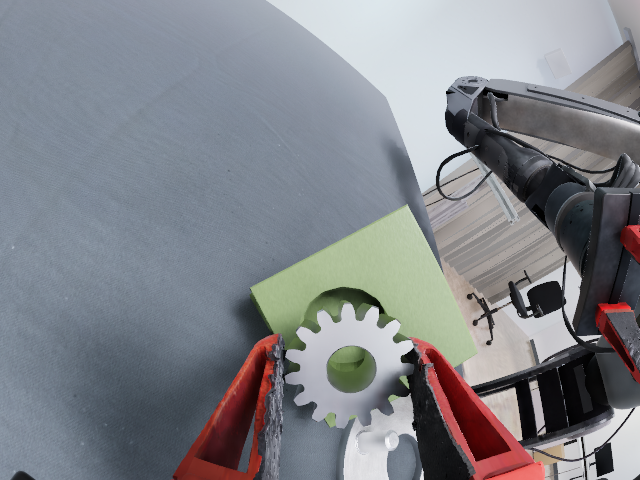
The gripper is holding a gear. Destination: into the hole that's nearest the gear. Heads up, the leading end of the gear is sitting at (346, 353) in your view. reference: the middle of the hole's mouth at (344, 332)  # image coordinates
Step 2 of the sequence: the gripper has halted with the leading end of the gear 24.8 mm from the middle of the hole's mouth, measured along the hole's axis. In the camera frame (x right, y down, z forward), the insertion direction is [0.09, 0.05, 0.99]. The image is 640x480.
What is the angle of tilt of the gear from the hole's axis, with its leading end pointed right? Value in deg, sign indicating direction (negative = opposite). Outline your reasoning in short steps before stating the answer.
Leading end at (346, 353)
20 mm back along its center line: (350, 365)
If it were straight, that would be at (346, 372)
The difference has a component of 3.8 px right
At about 3.05 px/mm, that's 3.8 / 3.05 = 1.2 mm
Its tail end leans asin(1.2 / 20) = 3° that way, so its leading end points left
Final answer: -3
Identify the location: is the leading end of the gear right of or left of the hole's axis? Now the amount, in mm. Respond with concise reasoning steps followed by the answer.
Leading end at (346, 353), hole at (344, 332)
Gap along the axis ≈ 24.8 mm
Pushed straight in, it lands at (346, 336)
Its miss has a component of 1.3 px right
Scale that way ≈ 2.11 px/mm
Offset = 1.3 / 2.11 = 0.6 mm
Final answer: 0.6 mm right
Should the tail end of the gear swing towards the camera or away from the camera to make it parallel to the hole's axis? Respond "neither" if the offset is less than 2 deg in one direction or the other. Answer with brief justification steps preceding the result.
If it were straight, the gear would be seen about 19° from end-on
It's seen about 13° from end-on
Its tail end leans 19 - 13 = 6° towards the camera, so its leading end points away from the camera
Final answer: away
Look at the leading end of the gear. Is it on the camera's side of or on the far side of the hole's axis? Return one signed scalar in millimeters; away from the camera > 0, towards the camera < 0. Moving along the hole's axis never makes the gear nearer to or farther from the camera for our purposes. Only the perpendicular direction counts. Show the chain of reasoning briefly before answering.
Leading end at (346, 353), hole at (344, 332)
Gap along the axis ≈ 24.8 mm
Pushed straight in, it lands at (346, 336)
Its miss has a component of 4.6 px away from the camera
Scale that way ≈ 2.0 px/mm
Offset = 4.6 / 2.0 = 2.3 mm
Final answer: 2.3
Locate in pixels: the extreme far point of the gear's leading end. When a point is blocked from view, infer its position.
(345, 402)
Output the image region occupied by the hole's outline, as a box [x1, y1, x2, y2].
[299, 286, 390, 373]
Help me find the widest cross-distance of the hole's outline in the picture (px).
91
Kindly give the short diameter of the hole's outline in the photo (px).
86
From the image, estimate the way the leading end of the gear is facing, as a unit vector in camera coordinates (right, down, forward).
[0.02, 0.18, 0.98]
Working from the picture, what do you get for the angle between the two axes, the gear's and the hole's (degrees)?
8
